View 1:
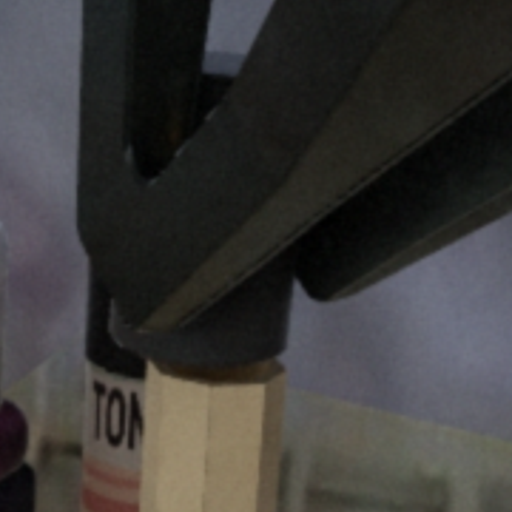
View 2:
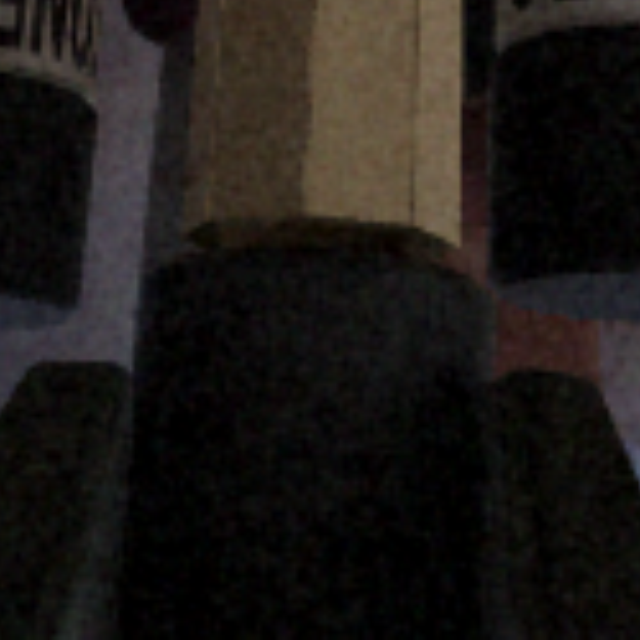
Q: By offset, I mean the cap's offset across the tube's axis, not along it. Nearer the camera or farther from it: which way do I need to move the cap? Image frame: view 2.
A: Nearer the camera.
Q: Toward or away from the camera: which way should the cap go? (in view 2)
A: Toward the camera
